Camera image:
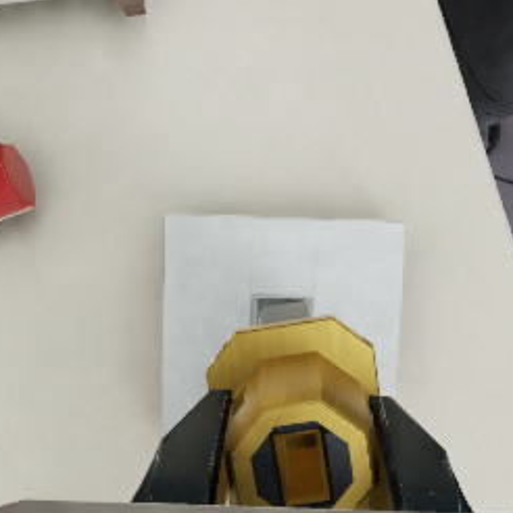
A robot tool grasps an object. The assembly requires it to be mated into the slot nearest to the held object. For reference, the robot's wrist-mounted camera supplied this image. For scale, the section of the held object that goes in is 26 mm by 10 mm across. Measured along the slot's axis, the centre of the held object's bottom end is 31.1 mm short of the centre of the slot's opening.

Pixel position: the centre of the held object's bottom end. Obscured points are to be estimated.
(294, 365)
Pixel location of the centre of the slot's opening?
(280, 359)
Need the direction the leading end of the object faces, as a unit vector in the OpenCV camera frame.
[0.01, -0.28, 0.96]
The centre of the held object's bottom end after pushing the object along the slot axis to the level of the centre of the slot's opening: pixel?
(291, 342)
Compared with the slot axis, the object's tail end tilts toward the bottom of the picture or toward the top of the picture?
down
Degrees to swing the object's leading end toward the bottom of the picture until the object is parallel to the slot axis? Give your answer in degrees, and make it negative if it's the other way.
5.2
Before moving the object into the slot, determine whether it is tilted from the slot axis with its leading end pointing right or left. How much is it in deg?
left, 0.2°
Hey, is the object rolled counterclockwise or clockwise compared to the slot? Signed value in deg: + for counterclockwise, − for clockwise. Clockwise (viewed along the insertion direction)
10.6
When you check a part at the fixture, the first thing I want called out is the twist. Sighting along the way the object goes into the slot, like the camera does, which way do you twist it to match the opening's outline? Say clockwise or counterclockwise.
clockwise
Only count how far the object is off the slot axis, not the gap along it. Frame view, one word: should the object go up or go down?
down
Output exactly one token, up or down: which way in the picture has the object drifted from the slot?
up
